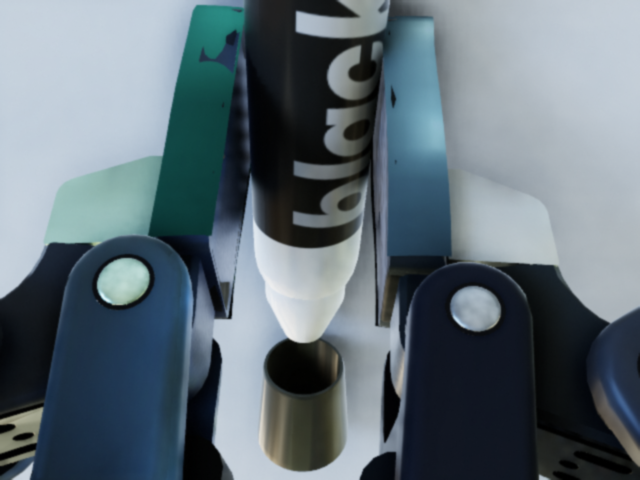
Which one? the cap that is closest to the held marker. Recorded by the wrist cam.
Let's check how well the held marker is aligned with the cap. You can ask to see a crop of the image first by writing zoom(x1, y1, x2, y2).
zoom(100, 130, 440, 470)
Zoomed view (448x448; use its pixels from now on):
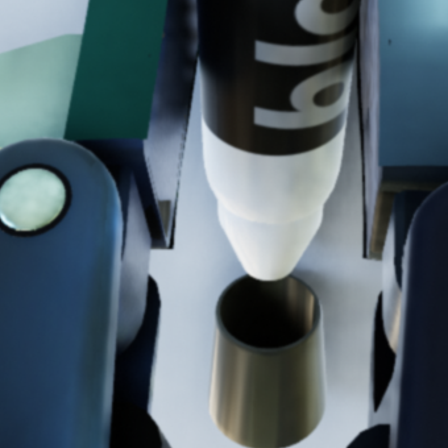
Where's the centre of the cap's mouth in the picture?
(268, 309)
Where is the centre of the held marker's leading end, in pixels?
(268, 259)
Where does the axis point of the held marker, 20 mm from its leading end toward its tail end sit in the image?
(272, 158)
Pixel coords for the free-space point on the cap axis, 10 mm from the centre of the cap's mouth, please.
(269, 263)
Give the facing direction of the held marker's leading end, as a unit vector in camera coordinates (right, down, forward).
[-0.04, 0.75, 0.66]
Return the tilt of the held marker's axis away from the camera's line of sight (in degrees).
41
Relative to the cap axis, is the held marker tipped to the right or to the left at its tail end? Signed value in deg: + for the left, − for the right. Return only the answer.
-1
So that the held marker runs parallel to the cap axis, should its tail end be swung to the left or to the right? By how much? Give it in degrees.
1° left
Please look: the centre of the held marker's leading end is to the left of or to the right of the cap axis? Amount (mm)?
0.1 mm left
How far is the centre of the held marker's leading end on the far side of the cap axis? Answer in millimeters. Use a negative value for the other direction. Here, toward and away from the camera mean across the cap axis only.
2.2
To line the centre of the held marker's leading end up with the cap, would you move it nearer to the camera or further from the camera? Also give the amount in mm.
2.2 mm nearer
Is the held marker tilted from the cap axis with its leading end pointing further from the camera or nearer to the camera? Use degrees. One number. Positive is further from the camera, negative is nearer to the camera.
3
